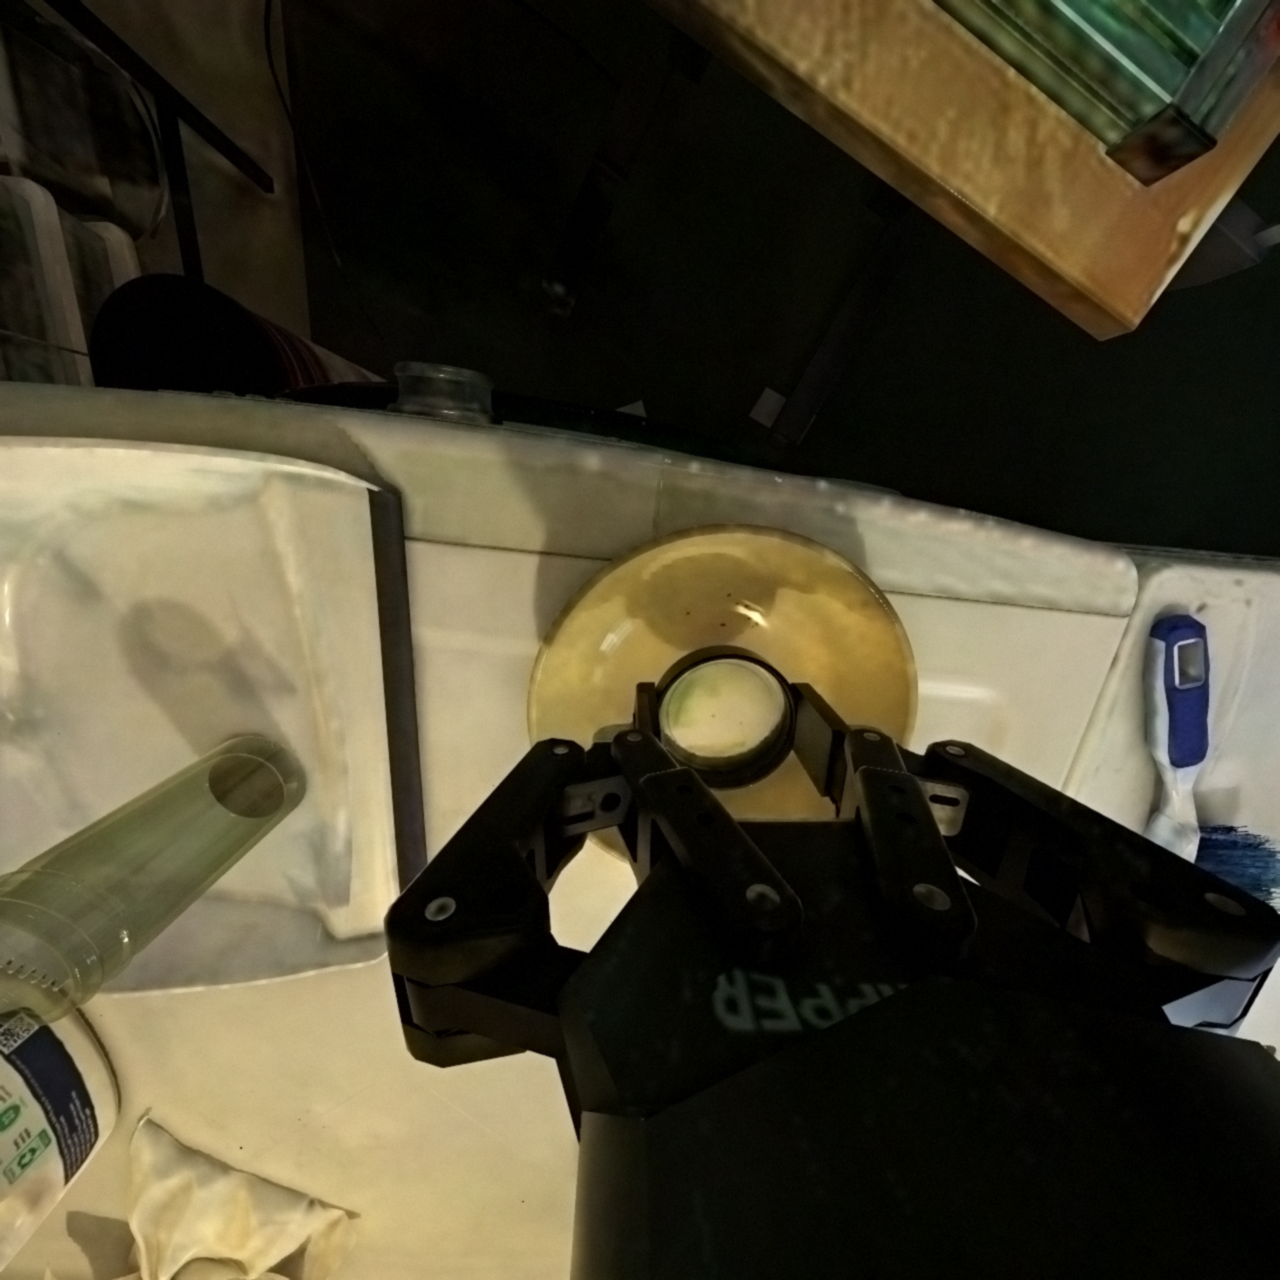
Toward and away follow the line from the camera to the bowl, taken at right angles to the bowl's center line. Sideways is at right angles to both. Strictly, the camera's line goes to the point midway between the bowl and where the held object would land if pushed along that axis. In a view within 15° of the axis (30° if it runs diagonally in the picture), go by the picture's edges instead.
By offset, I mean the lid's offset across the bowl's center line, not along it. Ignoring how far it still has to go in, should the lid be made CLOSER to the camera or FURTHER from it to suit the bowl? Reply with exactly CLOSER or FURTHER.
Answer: FURTHER
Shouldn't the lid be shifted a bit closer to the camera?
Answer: No
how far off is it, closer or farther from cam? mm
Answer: closer, 6 mm
